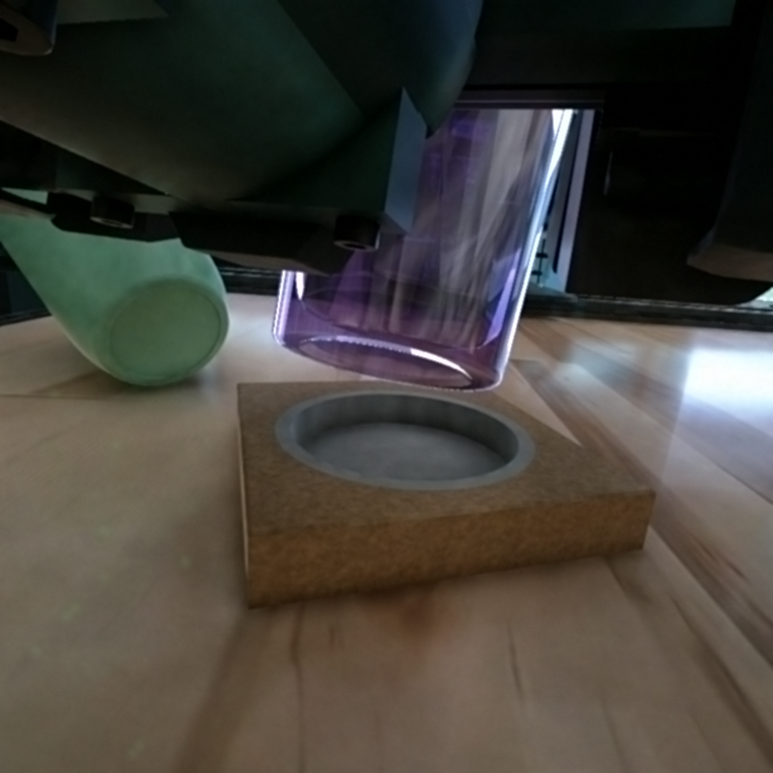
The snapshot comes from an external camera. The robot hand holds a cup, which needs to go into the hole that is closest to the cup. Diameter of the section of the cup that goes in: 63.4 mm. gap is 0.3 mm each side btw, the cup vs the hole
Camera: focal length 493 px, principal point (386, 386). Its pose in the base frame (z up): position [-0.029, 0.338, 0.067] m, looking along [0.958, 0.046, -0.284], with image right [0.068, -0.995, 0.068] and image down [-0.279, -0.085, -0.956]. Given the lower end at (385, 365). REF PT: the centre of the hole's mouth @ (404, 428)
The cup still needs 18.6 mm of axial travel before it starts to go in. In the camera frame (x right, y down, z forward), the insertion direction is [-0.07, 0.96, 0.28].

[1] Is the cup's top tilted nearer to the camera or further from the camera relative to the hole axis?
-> further
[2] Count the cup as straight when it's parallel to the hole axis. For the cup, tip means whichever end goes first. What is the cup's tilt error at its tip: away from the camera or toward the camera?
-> The tip is off by 24° toward the camera.
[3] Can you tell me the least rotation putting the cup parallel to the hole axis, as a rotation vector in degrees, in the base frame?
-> [-7, -24, 0]
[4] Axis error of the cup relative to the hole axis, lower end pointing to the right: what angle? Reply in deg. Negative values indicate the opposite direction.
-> -7
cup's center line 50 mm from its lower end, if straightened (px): (399, 165)
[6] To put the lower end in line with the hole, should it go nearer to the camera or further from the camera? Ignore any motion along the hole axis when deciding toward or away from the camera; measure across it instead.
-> further
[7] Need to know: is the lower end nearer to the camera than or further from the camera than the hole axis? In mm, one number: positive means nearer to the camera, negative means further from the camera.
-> +2.6
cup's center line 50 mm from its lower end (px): (420, 195)
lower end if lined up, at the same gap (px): (409, 365)
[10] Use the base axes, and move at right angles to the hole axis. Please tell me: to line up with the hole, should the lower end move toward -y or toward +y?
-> -y
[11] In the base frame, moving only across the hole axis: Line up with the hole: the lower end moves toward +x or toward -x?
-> +x
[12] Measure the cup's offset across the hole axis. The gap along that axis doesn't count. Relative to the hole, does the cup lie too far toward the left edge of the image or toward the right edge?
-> It lies too far toward the left edge.
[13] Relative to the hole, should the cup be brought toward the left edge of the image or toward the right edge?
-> It should be brought toward the right edge.
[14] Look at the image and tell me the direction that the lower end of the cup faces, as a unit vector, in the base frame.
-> [-0.41, 0.11, -0.91]
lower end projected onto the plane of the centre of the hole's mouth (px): (380, 429)
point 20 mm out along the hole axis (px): (410, 360)
